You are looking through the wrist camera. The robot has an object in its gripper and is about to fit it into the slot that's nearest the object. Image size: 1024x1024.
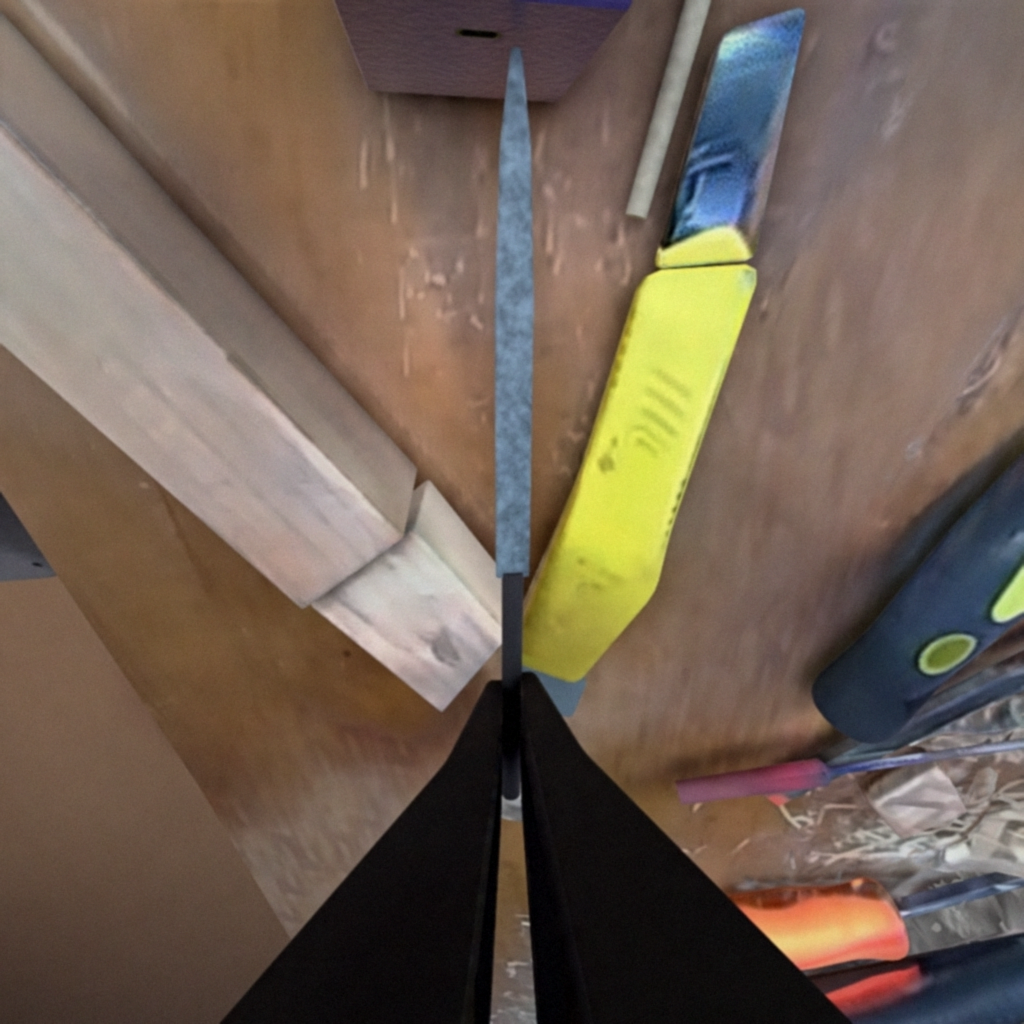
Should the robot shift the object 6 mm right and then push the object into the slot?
No. That move goes the wrong way. Tilt the object's back end 10° away from the camera, pivoting on its leading end. Move the object 6 mm left. Then push it straight in.

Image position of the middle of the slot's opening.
(478, 33)

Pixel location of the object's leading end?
(516, 50)

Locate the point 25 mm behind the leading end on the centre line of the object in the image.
(514, 238)

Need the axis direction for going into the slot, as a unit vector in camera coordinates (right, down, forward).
[0.02, -0.89, -0.45]

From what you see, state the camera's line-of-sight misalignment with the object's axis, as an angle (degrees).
64

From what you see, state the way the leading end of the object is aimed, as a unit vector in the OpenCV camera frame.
[0.00, -0.96, -0.29]

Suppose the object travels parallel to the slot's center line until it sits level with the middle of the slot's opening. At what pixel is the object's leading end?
(516, 33)
